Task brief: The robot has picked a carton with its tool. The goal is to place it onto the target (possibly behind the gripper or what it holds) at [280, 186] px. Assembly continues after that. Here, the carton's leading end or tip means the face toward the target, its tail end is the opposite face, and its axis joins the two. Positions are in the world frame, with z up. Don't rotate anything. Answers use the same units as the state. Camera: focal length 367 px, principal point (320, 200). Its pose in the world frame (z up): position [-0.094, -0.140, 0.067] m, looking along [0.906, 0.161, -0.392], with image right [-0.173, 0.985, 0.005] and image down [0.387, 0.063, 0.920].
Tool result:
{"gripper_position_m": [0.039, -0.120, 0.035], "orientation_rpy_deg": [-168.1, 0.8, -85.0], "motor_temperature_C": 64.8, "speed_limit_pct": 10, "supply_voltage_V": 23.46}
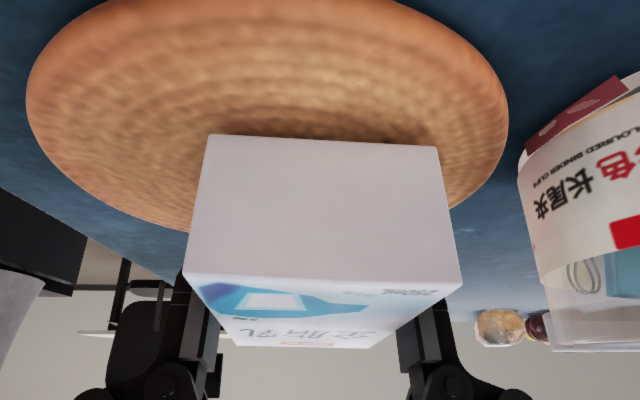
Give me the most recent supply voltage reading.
23.46 V
